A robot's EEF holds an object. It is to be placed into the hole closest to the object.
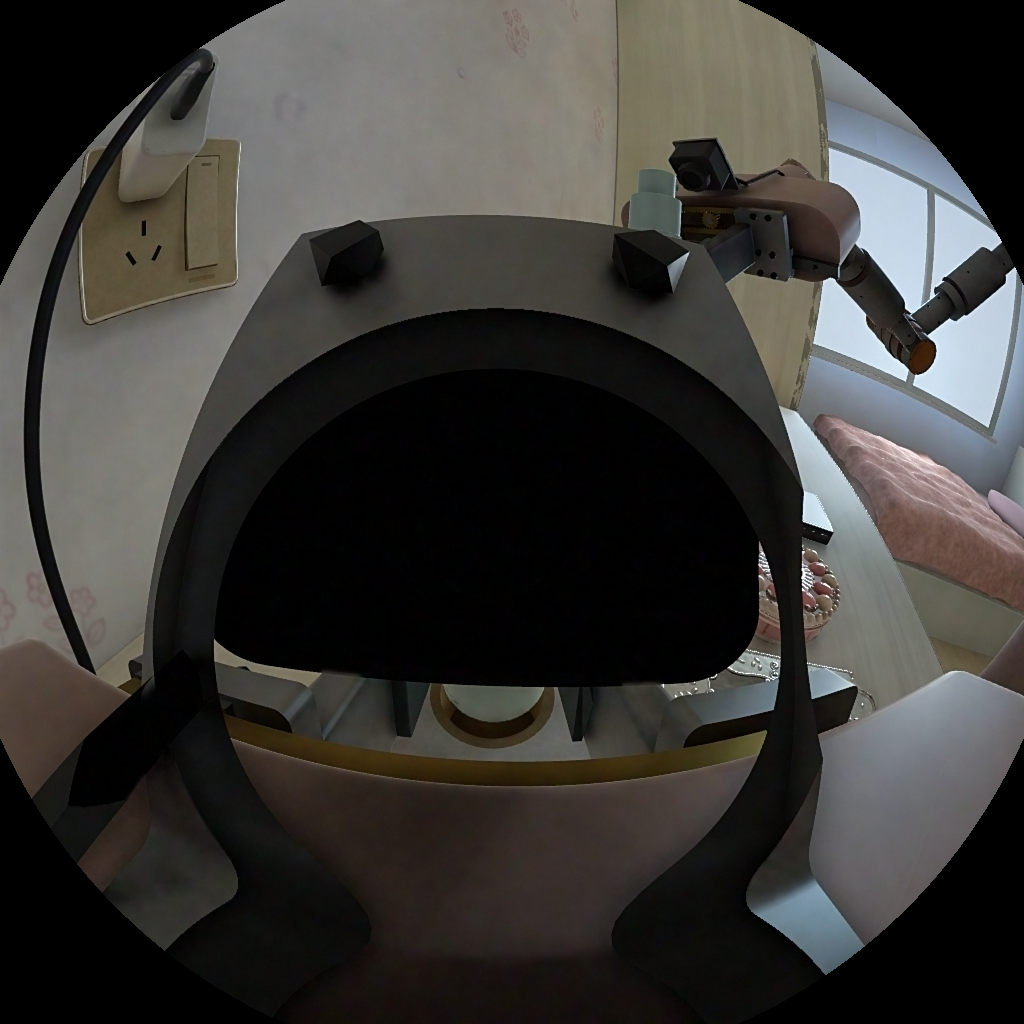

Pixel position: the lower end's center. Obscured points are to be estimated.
(493, 675)
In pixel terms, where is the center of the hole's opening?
(492, 692)
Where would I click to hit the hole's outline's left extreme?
(440, 690)
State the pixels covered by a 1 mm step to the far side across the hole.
2.6
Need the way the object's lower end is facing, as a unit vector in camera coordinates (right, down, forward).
[-0.05, 0.73, 0.69]
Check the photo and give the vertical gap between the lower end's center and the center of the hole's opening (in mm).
5.8
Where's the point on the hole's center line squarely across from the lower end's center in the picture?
(492, 683)
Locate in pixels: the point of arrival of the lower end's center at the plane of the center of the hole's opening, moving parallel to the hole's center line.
(493, 684)
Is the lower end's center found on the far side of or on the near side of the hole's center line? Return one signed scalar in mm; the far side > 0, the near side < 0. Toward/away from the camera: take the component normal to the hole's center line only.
3.2
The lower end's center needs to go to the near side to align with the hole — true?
Yes
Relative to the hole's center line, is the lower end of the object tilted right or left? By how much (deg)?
0°
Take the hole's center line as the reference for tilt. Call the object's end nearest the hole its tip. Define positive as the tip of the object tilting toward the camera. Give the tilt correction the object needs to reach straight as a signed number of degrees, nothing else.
11
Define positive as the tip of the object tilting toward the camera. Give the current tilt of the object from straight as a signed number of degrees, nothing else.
-11
